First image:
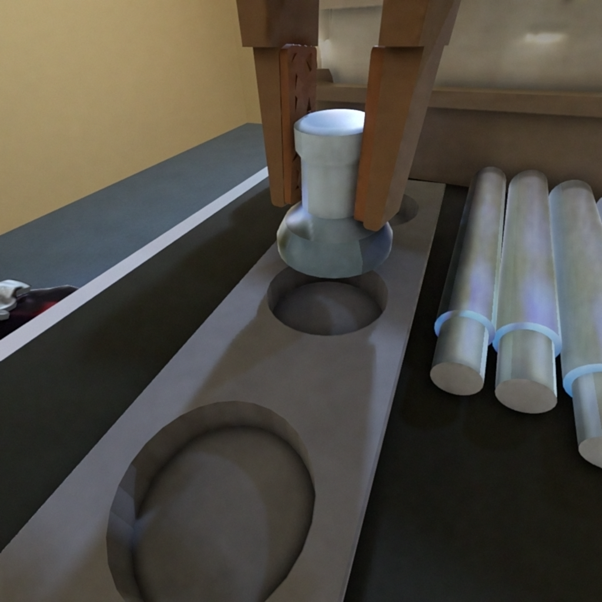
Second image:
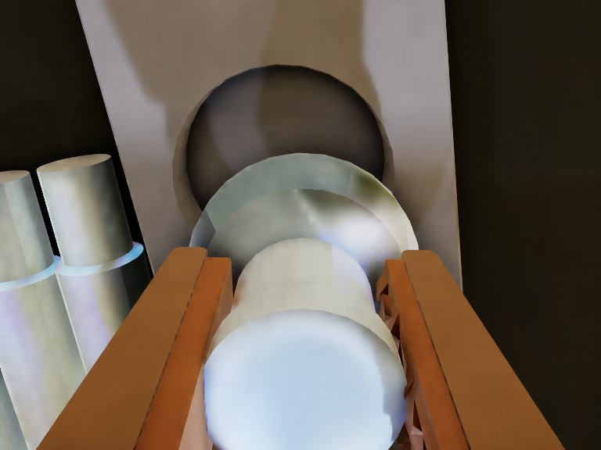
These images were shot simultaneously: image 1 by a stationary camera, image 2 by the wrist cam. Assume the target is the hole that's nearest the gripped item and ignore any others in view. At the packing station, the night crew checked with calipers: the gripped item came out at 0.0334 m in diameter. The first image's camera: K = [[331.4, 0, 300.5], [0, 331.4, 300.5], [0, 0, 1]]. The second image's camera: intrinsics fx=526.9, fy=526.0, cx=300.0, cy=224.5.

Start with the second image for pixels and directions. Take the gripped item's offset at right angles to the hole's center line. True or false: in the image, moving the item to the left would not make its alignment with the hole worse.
True
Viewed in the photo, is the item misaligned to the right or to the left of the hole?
Right
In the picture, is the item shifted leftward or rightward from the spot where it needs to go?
It's shifted rightward.
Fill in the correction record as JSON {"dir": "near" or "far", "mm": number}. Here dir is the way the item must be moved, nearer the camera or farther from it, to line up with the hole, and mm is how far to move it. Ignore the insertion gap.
{"dir": "near", "mm": 10}
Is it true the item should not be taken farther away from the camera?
Yes
